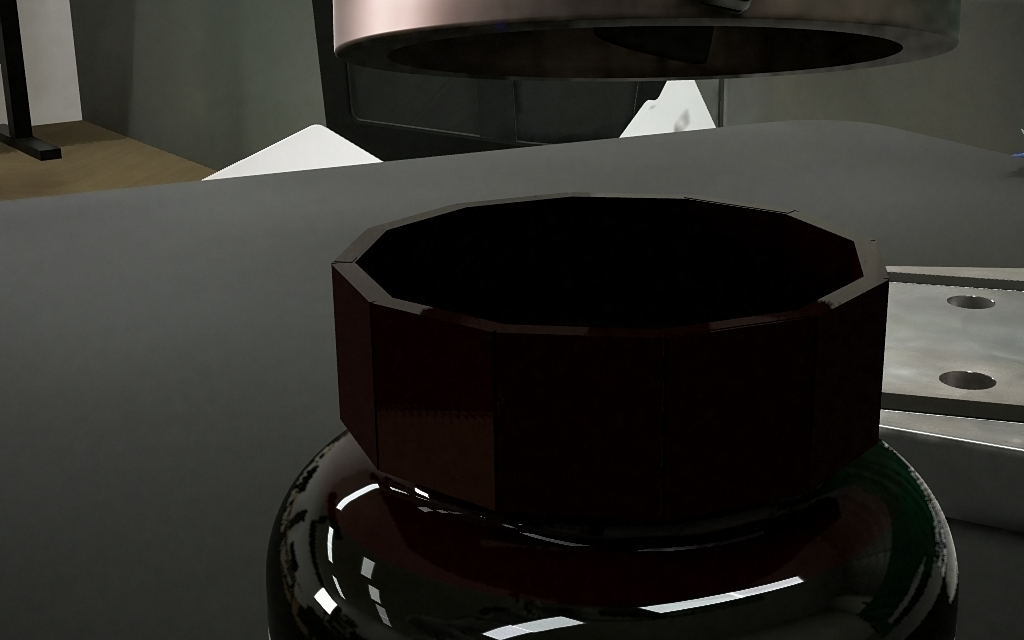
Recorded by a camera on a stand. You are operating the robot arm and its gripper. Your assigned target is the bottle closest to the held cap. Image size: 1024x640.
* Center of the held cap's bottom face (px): [640, 56]
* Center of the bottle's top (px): [608, 250]
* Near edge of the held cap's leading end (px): [644, 18]
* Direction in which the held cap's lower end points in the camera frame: [0.01, 1.00, 0.09]
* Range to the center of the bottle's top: 12.4 cm
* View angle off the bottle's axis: 75°
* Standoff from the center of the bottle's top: 16.0 mm
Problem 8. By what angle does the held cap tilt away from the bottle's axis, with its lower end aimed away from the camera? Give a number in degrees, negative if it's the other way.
-13
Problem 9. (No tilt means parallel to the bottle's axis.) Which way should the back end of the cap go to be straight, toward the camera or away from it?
Toward the camera, by 13°.
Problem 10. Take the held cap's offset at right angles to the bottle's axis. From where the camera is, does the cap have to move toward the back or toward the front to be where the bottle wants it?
front
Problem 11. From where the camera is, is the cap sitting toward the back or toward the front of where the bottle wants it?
back
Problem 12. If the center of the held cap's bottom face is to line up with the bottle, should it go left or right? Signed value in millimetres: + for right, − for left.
-2.7
